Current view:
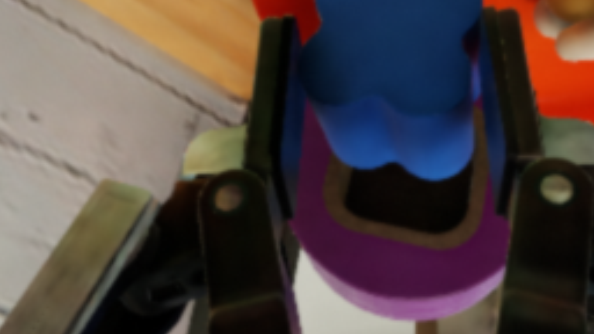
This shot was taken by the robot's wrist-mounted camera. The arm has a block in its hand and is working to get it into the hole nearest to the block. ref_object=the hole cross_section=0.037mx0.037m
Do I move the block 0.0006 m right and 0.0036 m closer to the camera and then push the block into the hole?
No. Tilt the block's back end 4 degrees right, pivoting on its leading end. Then make that move, and slide it straight in.
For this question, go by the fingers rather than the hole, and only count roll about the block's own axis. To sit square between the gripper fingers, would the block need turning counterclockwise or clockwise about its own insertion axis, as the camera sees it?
Counterclockwise
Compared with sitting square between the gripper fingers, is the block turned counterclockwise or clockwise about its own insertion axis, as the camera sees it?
Clockwise
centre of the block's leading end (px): [405, 106]
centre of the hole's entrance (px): [408, 162]
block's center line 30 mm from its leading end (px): [394, 52]
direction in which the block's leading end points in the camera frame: [0.18, 0.48, 0.86]
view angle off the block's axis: 23 degrees
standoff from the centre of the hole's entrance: 0.0325 m
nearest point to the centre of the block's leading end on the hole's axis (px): [408, 120]
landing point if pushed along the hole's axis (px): [406, 150]
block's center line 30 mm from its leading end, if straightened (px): [405, 52]
